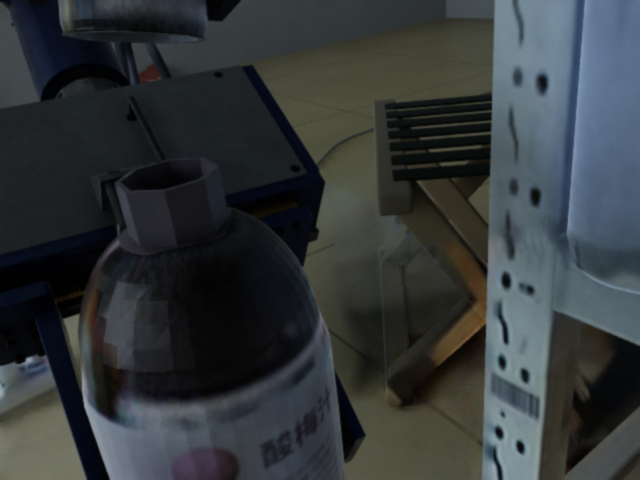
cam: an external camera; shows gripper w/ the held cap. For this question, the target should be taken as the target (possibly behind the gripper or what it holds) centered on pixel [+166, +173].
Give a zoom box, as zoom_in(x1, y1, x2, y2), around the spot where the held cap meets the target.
zoom_in(10, 0, 310, 300)
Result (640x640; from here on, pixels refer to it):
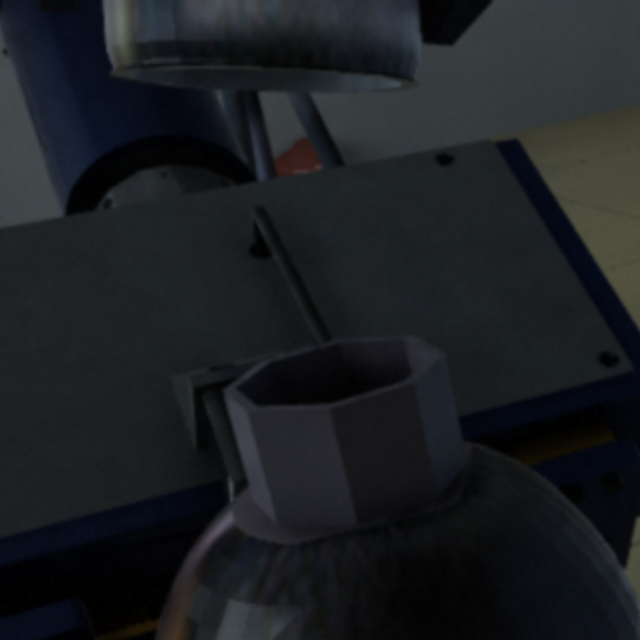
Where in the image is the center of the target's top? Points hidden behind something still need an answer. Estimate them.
[334, 370]
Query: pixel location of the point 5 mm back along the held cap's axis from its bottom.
[266, 31]
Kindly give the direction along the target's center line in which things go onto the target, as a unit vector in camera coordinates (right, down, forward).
[0.11, 0.90, 0.43]
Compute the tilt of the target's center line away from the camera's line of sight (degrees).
73
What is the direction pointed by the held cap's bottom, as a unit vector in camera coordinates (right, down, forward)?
[-0.01, 0.97, 0.24]
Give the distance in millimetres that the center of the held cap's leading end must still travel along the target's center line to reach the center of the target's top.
34 mm
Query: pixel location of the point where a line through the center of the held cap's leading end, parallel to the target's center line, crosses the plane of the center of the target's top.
[336, 376]
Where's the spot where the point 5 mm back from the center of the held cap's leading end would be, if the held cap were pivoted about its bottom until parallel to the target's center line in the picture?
[258, 31]
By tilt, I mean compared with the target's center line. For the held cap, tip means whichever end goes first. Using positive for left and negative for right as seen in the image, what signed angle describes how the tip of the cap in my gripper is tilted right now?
10°
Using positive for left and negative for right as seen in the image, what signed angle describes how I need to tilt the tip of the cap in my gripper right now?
-10°
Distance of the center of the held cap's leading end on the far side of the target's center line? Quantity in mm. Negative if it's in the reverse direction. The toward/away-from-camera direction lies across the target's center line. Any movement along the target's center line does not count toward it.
-3
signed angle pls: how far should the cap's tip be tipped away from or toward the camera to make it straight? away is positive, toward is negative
+10°
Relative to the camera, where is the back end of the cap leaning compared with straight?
Away from the camera
